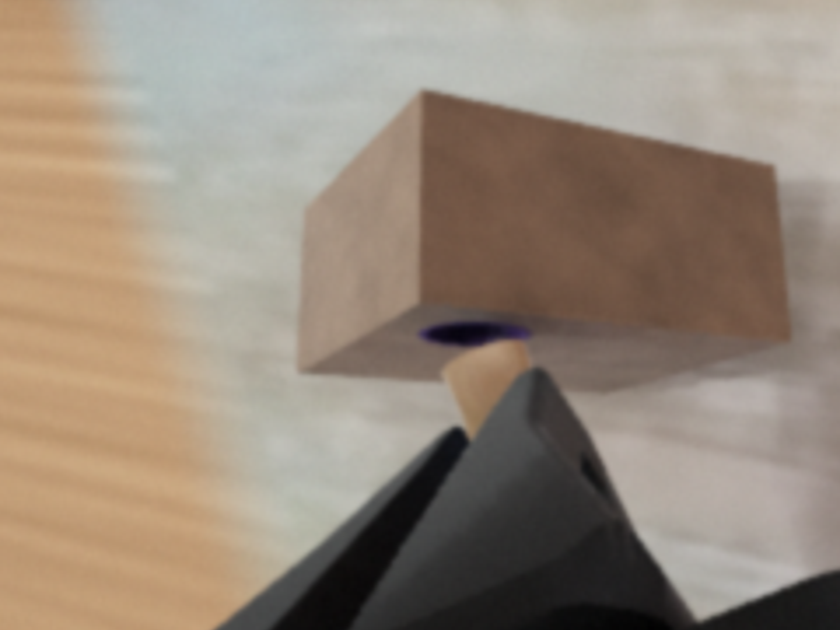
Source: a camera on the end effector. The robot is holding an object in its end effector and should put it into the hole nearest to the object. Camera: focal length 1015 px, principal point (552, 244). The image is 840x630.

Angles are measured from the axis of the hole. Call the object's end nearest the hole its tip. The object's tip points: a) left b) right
a
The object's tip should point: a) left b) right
b
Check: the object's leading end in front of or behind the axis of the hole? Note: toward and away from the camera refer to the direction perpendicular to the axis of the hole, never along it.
In front
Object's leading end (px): (483, 357)
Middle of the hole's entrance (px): (475, 334)
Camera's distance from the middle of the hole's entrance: 14.9 cm
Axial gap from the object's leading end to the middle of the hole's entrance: 4.9 mm
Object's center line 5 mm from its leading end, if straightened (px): (483, 394)
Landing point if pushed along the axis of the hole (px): (483, 322)
